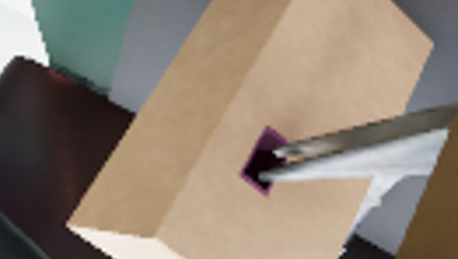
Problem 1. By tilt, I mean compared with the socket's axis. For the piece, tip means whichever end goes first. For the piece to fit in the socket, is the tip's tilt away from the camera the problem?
No
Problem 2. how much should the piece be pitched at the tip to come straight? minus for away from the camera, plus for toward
-4°
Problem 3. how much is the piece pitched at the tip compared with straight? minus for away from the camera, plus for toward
+4°
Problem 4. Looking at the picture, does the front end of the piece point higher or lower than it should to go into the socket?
lower
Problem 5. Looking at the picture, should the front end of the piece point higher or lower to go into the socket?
higher
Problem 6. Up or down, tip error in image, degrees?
Down 6°
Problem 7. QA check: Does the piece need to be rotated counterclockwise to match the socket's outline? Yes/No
Yes
